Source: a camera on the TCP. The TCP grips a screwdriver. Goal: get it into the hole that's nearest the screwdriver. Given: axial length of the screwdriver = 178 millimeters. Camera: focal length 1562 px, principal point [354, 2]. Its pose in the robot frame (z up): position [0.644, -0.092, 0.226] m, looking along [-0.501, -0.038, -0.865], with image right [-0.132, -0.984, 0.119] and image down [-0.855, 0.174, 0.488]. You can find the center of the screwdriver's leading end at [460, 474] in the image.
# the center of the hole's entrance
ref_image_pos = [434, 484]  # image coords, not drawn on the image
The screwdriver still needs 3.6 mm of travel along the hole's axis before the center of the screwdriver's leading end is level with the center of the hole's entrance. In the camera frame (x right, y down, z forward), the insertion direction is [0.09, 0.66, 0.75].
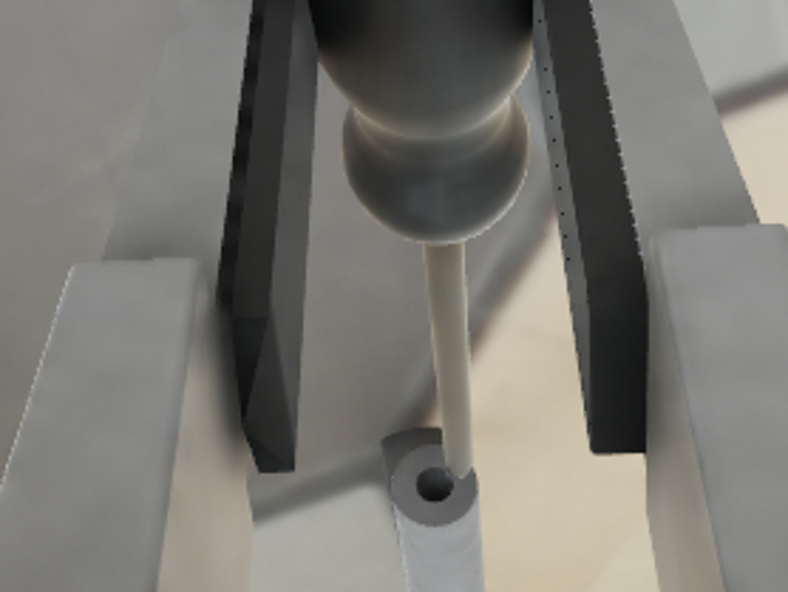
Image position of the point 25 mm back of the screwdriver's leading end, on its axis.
[456, 425]
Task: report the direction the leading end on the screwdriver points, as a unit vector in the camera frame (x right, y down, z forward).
[0.08, 0.53, 0.85]
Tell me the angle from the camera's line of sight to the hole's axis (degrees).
24
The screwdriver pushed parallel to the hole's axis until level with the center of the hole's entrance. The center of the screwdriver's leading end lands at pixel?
[461, 484]
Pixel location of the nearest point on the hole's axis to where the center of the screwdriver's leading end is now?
[433, 474]
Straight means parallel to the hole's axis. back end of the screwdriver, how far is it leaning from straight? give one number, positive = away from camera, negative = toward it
-9°
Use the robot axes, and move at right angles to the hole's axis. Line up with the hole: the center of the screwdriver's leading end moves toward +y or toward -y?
+y
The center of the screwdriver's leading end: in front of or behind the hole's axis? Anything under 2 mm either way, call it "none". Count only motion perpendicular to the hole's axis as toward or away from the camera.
none
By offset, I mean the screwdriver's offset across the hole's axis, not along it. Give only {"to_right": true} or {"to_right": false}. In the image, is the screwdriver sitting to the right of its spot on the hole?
{"to_right": true}
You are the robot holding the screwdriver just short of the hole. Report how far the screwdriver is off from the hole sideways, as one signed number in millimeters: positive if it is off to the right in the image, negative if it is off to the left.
+4.2 mm
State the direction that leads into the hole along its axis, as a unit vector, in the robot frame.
[-0.95, 0.00, -0.32]
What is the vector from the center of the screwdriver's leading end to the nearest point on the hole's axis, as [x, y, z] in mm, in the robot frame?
[0.2, 4.1, -0.7]
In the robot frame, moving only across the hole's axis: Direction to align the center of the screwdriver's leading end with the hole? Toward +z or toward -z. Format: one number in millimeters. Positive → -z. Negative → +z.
+0.7
